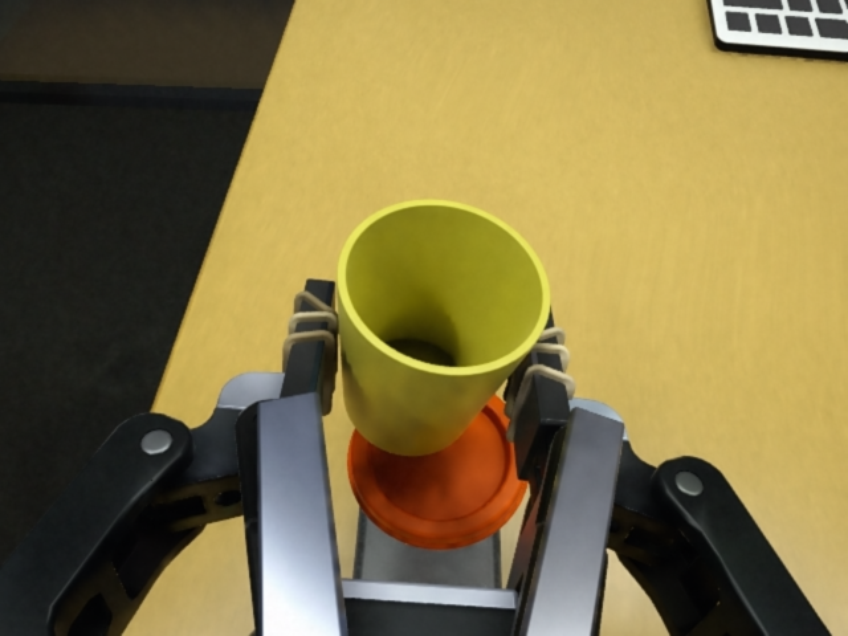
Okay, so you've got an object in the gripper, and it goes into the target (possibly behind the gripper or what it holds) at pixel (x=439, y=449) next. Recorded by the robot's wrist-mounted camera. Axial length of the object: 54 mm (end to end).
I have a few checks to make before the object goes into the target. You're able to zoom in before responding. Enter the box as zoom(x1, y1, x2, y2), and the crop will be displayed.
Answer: zoom(200, 230, 600, 630)
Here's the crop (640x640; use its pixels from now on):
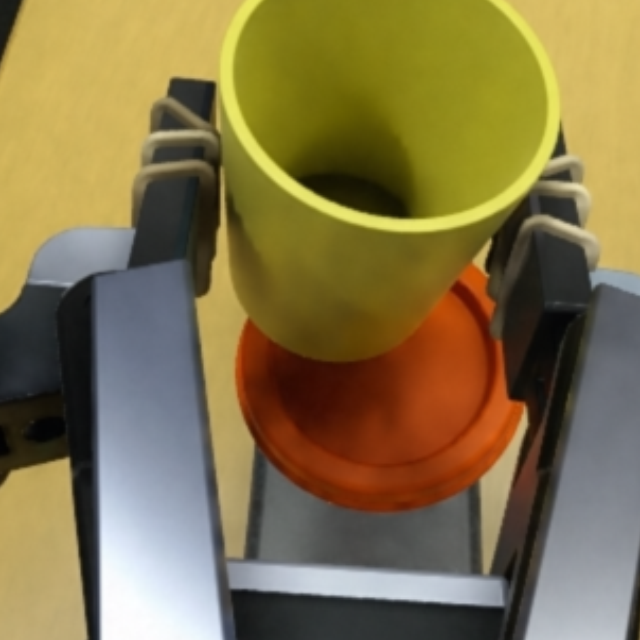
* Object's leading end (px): (333, 263)
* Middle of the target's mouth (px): (382, 351)
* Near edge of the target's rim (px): (385, 464)
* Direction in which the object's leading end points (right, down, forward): [-0.16, 0.55, 0.82]
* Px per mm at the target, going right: 5.7
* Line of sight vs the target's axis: 25 degrees
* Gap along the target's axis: 11.1 mm
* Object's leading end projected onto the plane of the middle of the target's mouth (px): (335, 293)

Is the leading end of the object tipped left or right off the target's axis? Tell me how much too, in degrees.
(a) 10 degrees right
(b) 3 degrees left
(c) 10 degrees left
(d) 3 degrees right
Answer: c

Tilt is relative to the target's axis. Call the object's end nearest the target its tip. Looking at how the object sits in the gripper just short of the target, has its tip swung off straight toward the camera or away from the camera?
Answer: Its tip has swung 3° away from the camera.

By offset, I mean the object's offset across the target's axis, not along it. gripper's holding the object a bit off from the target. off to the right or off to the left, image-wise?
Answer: to the left

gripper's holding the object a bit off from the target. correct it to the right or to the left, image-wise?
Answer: to the right

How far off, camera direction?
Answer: 11.3 mm too far from the camera.
